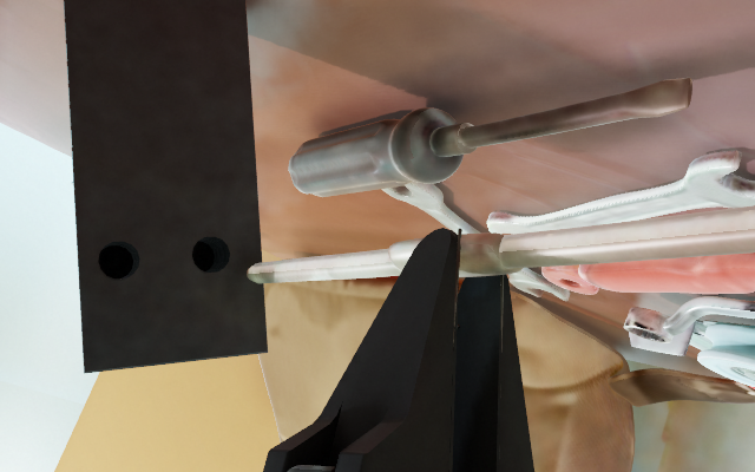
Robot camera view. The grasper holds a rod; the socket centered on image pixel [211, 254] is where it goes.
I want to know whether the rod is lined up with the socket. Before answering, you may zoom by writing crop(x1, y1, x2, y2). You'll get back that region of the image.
crop(180, 170, 360, 350)
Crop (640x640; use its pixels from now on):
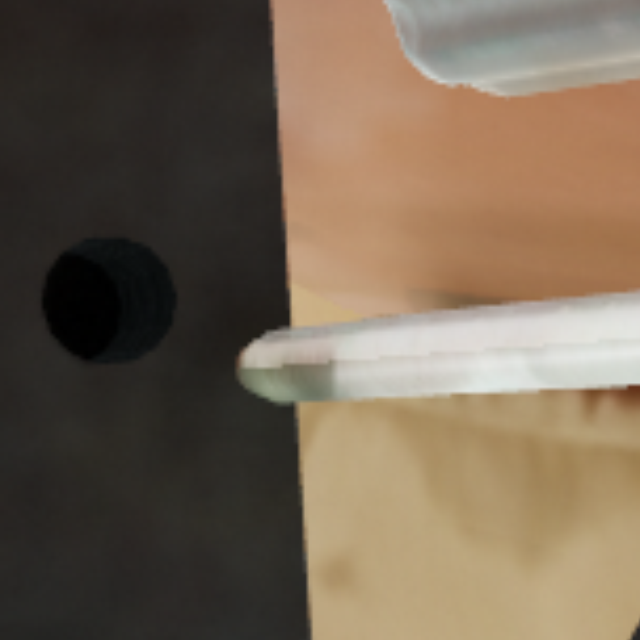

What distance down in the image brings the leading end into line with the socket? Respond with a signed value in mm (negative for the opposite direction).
-4.2

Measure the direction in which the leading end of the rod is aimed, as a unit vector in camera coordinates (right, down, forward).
[-0.58, 0.08, 0.81]

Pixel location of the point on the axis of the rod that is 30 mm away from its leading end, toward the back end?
(506, 348)

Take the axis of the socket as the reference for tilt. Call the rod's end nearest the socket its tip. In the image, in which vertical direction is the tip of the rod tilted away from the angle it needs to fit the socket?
Down

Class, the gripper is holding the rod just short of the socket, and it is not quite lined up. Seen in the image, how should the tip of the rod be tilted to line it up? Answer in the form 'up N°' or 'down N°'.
up 2°

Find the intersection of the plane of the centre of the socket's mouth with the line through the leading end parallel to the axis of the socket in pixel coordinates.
(250, 368)

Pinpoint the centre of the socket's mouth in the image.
(109, 300)

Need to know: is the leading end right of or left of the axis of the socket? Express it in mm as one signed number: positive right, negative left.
8.7

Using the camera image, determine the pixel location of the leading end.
(254, 368)
